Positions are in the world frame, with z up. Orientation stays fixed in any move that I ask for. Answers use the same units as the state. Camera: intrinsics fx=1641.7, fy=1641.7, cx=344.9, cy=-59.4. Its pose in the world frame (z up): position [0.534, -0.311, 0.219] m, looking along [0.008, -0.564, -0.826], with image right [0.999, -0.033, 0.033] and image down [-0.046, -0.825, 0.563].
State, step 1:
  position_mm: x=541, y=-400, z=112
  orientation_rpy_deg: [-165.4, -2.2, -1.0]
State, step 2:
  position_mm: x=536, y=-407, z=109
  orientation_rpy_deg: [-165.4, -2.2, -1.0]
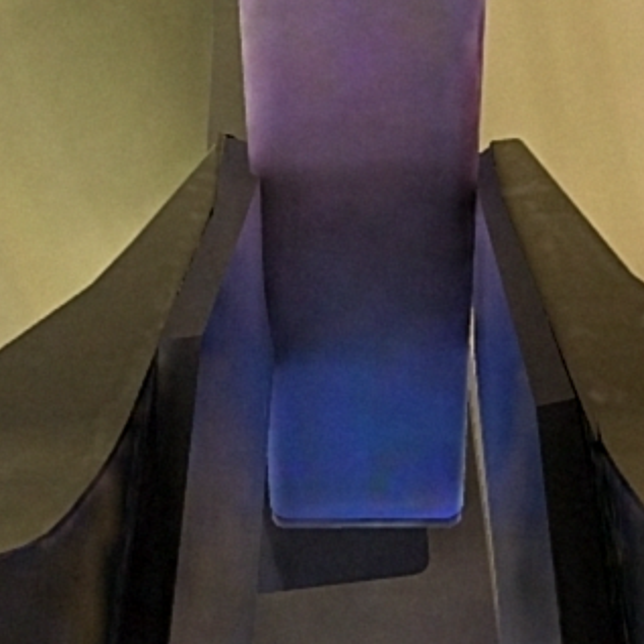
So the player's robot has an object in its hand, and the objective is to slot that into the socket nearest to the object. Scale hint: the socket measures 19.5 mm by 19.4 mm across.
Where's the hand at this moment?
x=536, y=-407, z=109
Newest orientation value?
[-165.4, -2.2, -1.0]
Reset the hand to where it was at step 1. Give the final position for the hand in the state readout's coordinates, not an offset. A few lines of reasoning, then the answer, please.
Now at x=536, y=-407, z=109
Move by x=5, y=7, z=3
x: 536 + 5 = 541
y: -407 + 7 = -400
z: 109 + 3 = 112
Answer: x=541, y=-400, z=112
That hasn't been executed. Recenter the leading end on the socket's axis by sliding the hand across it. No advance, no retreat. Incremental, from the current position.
x=-5, y=-1, z=-1
